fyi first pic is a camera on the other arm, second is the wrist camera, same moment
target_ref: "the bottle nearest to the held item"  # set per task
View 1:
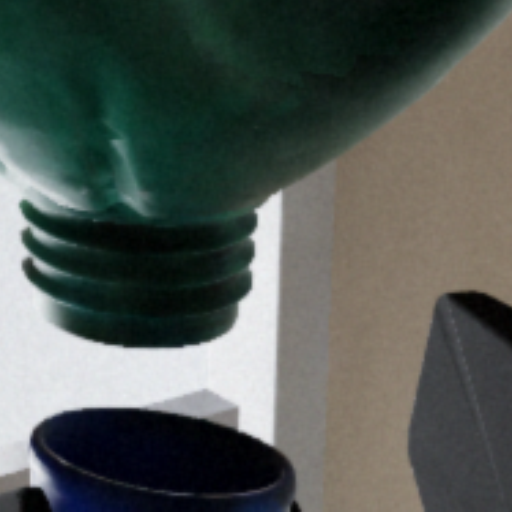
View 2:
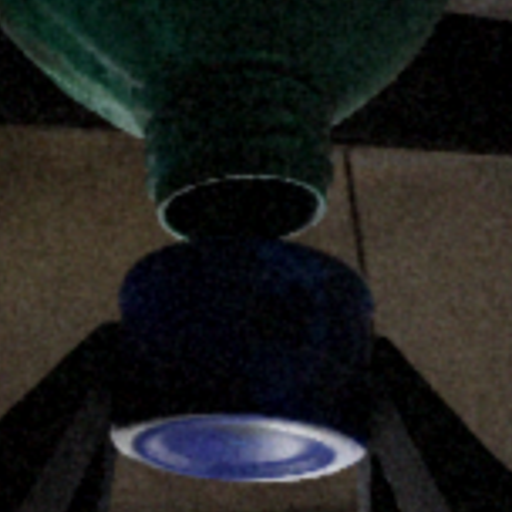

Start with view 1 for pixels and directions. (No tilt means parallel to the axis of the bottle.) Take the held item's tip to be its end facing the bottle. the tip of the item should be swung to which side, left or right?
left

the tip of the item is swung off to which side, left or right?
right

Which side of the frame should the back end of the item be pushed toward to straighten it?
Right

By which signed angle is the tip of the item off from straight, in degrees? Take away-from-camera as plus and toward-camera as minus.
+8°

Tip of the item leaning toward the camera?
No

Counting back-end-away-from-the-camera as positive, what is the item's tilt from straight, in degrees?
-8 degrees

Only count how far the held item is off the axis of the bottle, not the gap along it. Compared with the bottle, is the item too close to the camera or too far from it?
Too close

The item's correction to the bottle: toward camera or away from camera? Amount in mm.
Away from camera, 8 mm.

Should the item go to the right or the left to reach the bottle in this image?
The left

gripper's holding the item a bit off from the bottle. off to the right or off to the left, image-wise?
to the right

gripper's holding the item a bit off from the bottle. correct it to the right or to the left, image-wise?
to the left
